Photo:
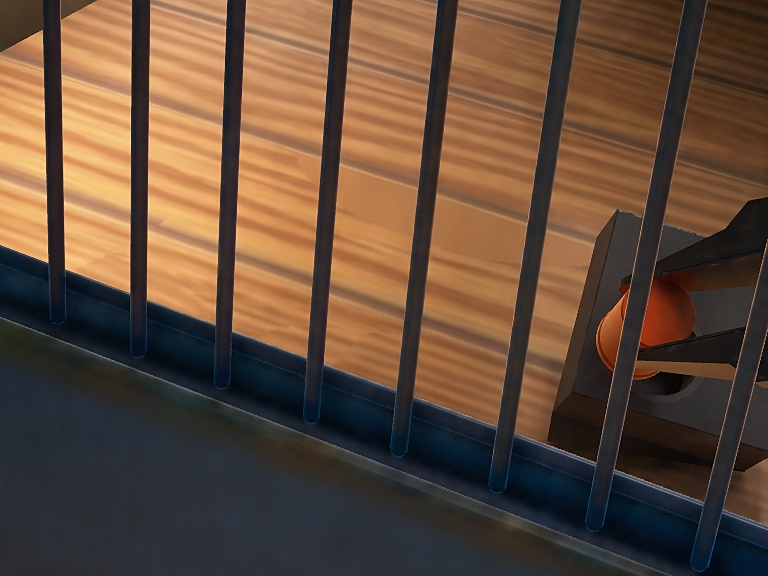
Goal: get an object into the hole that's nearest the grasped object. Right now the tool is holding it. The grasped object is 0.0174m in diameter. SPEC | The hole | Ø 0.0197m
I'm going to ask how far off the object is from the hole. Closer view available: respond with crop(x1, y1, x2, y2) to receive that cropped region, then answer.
crop(530, 190, 750, 410)
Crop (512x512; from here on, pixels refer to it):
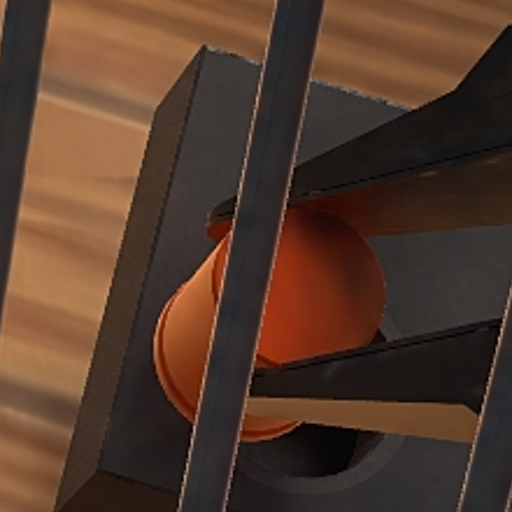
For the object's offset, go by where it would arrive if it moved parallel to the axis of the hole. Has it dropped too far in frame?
No
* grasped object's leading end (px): (241, 355)
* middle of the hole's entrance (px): (302, 380)
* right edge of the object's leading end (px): (329, 357)
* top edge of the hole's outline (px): (297, 284)
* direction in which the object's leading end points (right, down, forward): [-0.08, 0.30, 0.95]
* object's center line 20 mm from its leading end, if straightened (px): (296, 300)
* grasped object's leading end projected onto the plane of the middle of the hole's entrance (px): (227, 369)
